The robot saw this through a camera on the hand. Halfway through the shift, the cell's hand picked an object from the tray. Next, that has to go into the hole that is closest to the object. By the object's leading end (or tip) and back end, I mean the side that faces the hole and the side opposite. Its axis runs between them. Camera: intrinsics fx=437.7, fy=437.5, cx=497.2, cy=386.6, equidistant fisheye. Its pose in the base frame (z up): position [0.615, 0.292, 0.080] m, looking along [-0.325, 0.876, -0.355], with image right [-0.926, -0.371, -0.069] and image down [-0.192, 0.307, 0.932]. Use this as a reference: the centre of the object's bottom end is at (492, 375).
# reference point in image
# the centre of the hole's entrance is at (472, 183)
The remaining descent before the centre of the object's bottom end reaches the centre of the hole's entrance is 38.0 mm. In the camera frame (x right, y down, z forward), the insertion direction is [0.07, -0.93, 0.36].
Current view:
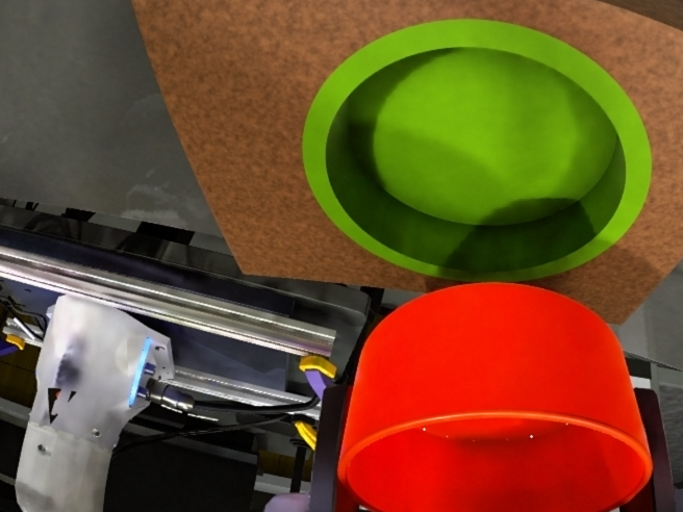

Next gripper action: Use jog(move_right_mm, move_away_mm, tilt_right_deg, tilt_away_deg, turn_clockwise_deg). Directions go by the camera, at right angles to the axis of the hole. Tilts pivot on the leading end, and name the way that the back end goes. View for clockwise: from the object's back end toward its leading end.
jog(-10.5, -31.8, -4, 14, 0)
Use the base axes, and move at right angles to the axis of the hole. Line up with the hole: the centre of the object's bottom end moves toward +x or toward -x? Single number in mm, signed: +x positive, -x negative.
19
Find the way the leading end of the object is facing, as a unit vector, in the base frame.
[0.00, 0.25, -0.97]
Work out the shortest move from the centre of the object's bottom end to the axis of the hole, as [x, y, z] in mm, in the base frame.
[19.2, -27.4, 0.0]
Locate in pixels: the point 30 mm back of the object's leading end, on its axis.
(494, 479)
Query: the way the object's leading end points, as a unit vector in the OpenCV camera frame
[-0.02, -0.83, 0.56]
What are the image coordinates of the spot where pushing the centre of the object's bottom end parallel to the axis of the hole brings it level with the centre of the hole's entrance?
(501, 262)
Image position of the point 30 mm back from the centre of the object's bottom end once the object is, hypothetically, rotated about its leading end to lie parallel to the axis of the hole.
(484, 486)
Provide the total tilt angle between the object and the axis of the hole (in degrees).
14 deg
